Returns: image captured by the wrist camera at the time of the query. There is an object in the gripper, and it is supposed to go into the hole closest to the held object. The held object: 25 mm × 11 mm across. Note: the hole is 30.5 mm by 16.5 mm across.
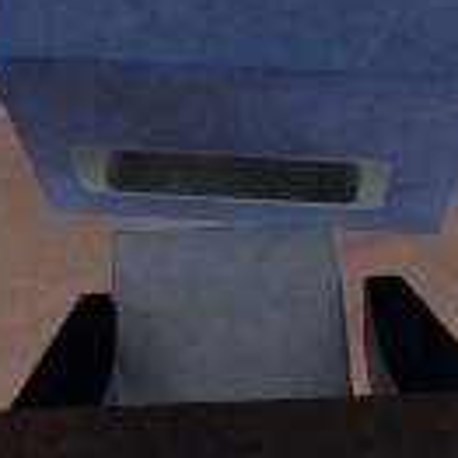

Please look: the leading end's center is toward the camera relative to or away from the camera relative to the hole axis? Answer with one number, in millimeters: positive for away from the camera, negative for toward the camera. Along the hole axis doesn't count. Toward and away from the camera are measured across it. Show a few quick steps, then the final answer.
Leading end at (223, 233), hole at (229, 177)
Gap along the axis ≈ 8.1 mm
Pushed straight in, it lands at (227, 164)
Its miss has a component of 13.2 px toward the camera
Scale that way ≈ 2.57 px/mm
Offset = 13.2 / 2.57 = 5.1 mm
=> -5.1
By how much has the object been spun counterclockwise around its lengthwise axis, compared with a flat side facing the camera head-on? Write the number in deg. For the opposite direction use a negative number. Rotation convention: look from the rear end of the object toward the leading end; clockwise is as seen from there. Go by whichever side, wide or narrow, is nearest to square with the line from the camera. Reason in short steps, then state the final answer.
Across its leading end, its midline runs from (113, 239) to (334, 227)
Square to the camera, that would run from (113, 239) to (334, 228)
So it's rolled about 1° counterclockwise
=> 1
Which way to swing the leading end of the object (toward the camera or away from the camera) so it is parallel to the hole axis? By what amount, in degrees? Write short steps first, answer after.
If it were straight, the object would be seen about 75° from end-on
It's seen about 77° from end-on
Its rear end leans 77 - 75 = 2° away from the camera, so its leading end points toward the camera
=> away, 2°
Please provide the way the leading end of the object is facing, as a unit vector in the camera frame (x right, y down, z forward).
[-0.03, -0.91, 0.41]
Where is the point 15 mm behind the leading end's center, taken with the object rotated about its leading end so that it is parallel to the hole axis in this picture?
(215, 369)
